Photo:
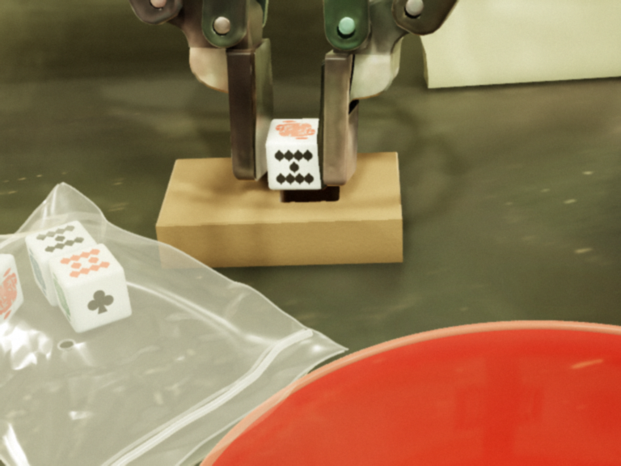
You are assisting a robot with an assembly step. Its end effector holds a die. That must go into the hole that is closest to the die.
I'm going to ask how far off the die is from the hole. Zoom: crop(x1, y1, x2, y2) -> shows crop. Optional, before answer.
crop(220, 90, 360, 230)
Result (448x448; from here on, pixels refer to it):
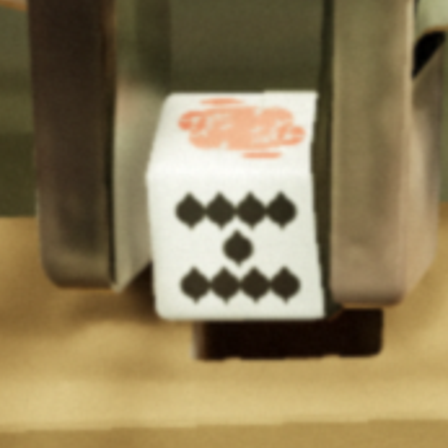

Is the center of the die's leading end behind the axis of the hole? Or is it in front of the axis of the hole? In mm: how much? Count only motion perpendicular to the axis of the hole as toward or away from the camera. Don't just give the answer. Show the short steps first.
Bottom at (250,281), hole at (288,312)
Gap along the axis ≈ 0.8 mm
Pushed straight in, it lands at (250,289)
Its miss has a component of 26.3 px away from the viewer
Scale that way ≈ 5.16 px/mm
Offset = 26.3 / 5.16 = 5.1 mm
Answer: Behind, 5.1 mm

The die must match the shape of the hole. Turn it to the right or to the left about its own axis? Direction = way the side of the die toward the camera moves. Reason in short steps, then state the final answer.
Across its bottom, its midline runs from (164,282) to (335,280)
Matched to the hole, that would run from (164,284) to (335,278)
So it's rolled about 3° to the left
Answer: Right

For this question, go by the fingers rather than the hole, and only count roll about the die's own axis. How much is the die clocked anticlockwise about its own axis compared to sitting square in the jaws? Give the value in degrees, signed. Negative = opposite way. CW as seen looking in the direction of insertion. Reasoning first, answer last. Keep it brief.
Across its bottom, its midline runs from (164,282) to (335,280)
Square in the fingers, that would run from (167,276) to (333,286)
So it's rolled about 8° anticlockwise
Answer: 8

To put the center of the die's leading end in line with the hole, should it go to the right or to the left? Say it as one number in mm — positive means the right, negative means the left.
3.3

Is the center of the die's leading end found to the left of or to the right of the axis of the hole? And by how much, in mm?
Left, 3.3 mm
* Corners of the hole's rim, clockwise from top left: (199,271), (384,265), (382,356), (188,362)
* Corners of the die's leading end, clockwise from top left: (174,240), (341,238), (329,324), (155,326)
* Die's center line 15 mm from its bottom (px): (239,135)
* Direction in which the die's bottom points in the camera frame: [0.06, 0.85, 0.53]
